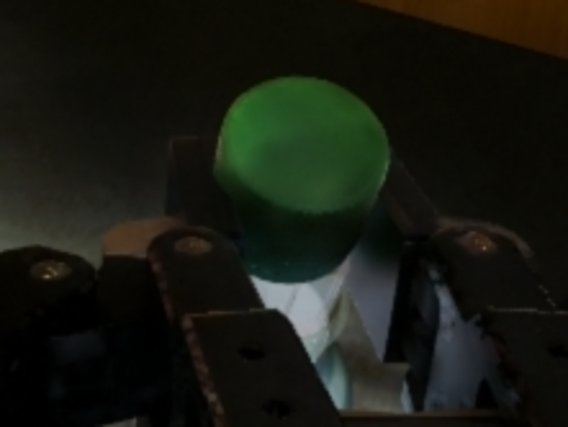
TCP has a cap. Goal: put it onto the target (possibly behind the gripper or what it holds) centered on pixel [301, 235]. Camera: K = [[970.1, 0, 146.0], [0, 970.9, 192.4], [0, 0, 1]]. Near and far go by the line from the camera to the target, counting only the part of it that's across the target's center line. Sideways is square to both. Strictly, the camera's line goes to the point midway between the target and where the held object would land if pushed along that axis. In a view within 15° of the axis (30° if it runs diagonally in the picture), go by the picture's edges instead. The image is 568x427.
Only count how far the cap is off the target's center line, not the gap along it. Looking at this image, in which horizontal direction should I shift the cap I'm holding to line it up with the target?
To the right.

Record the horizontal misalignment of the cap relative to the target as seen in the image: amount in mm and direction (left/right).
4.0 mm left
